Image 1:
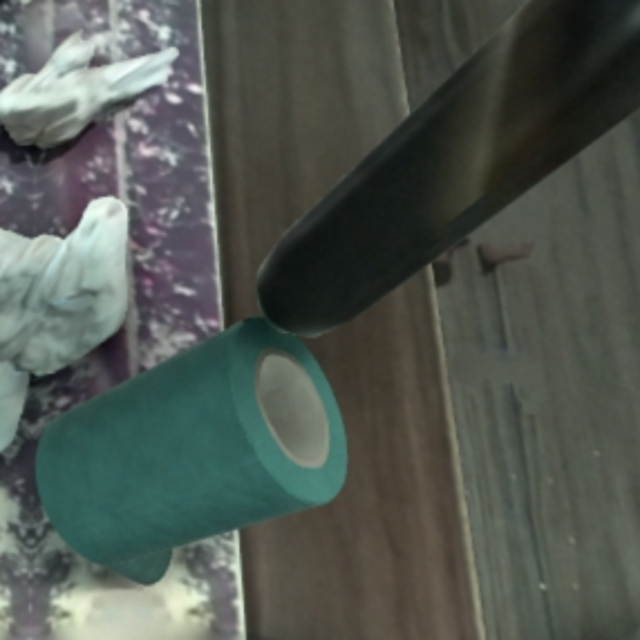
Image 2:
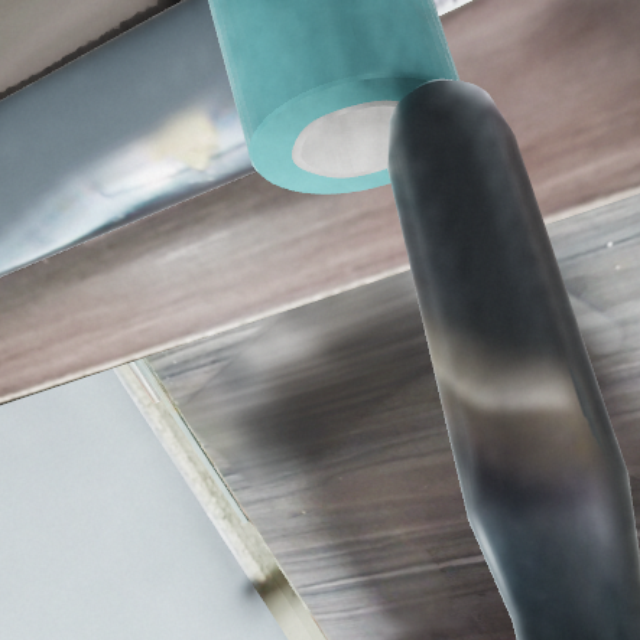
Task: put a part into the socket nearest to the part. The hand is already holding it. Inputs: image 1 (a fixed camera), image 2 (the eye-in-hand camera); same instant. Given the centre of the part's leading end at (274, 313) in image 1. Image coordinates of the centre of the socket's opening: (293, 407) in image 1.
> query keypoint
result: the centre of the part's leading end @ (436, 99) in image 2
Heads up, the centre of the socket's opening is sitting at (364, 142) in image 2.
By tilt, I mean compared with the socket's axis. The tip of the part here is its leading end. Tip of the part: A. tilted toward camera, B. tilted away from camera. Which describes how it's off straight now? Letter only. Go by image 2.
B
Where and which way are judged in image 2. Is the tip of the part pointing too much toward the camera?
No
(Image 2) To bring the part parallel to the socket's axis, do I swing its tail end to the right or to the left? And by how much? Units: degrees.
Right, 2 deg
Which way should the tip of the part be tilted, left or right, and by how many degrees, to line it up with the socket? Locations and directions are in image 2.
Left, 2 degrees
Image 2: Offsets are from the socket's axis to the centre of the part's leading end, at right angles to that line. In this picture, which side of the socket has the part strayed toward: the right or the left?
It has strayed toward the right.
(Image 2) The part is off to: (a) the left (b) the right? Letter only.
b
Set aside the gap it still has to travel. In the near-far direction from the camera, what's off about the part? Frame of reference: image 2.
It's too near the camera.
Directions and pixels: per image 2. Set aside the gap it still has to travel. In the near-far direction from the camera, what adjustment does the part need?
Move it farther from the camera.
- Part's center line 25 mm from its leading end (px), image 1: (378, 226)
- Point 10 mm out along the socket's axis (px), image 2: (380, 196)
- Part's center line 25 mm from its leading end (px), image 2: (473, 229)
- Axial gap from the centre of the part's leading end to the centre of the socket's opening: 2.6 mm
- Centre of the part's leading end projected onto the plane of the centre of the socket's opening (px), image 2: (431, 84)
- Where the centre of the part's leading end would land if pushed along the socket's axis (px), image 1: (263, 319)
